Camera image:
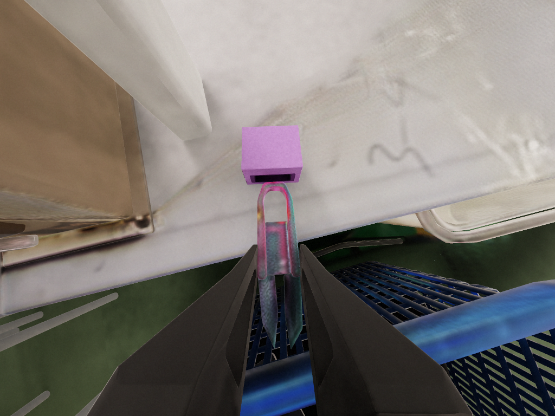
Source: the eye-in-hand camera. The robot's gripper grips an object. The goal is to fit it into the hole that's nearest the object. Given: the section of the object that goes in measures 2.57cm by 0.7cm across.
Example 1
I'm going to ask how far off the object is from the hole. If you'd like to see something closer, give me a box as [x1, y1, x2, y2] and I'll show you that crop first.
[180, 140, 360, 320]
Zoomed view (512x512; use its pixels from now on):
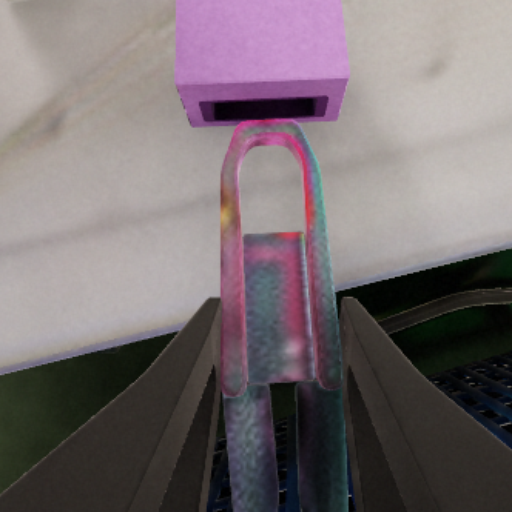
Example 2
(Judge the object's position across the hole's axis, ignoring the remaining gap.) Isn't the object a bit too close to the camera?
No
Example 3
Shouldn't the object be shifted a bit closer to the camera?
Yes
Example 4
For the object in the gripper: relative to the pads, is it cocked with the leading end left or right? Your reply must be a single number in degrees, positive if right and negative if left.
-3.7
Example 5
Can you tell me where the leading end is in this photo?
(267, 124)
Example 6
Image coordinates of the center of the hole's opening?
(264, 109)
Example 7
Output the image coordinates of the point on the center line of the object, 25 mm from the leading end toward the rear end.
(272, 211)
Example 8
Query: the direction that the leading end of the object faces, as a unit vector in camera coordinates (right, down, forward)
[-0.06, -0.94, 0.32]
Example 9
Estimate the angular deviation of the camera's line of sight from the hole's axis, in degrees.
61.1
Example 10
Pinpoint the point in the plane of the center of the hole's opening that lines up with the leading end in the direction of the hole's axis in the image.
(266, 112)
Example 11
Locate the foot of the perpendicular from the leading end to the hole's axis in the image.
(264, 121)
